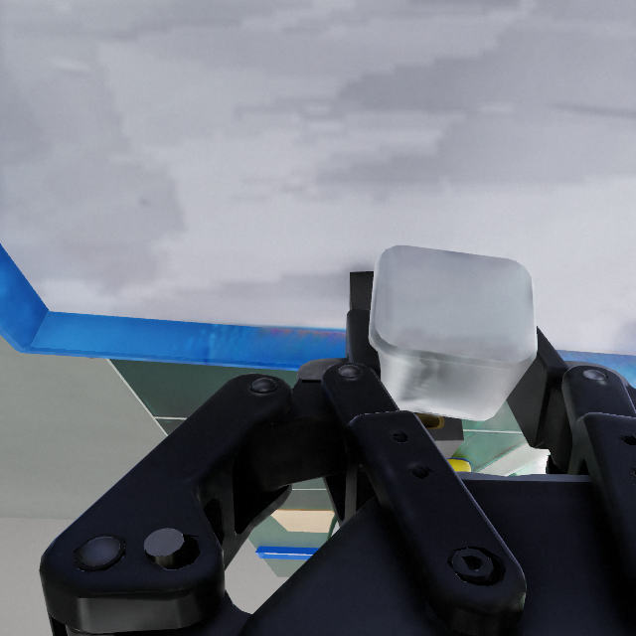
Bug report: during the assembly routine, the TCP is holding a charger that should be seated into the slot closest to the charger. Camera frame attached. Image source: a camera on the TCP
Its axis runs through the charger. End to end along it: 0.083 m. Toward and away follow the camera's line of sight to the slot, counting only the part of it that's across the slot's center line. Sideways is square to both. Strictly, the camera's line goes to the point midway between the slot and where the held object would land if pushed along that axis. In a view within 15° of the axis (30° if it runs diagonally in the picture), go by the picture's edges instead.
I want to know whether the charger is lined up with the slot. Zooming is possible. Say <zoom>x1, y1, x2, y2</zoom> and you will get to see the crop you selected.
<zoom>370, 350, 510, 490</zoom>
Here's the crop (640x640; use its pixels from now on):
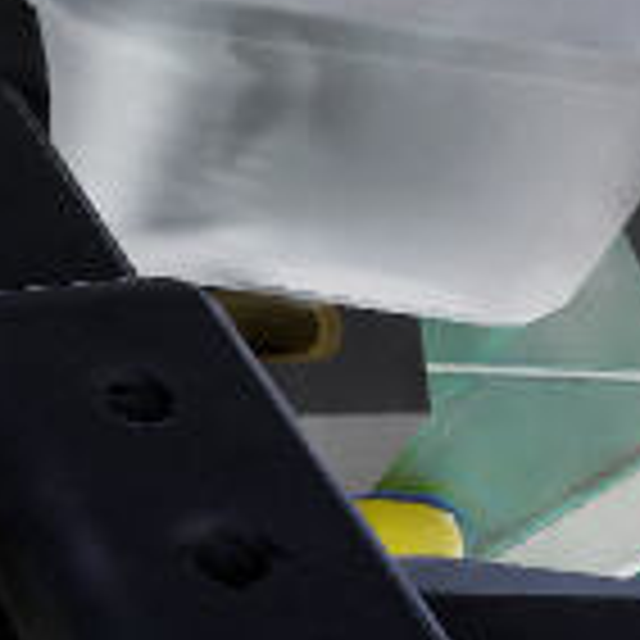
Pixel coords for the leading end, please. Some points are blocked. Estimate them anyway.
x=184, y=280
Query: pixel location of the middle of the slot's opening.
x=175, y=329
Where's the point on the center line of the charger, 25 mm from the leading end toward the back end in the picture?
x=234, y=169
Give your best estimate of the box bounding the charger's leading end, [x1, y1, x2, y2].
[43, 246, 325, 316]
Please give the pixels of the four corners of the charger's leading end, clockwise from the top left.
x=45, y=246, x=325, y=274, x=324, y=316, x=43, y=288
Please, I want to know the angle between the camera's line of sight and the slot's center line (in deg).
15.9
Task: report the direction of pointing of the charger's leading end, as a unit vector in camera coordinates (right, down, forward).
[0.00, 0.45, 0.89]
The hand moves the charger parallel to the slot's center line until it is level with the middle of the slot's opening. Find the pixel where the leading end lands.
x=166, y=329
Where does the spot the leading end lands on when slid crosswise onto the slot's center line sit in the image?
x=193, y=280
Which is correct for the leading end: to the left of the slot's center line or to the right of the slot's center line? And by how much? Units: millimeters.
0.7 mm left
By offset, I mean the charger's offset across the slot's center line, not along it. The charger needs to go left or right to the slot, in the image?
Right
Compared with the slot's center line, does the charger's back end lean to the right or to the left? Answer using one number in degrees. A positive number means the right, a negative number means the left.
1.2
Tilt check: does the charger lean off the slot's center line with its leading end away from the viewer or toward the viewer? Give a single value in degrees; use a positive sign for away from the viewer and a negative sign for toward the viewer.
-3.2
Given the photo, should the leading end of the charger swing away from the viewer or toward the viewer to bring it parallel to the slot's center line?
away
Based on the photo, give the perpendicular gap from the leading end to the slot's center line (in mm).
0.7
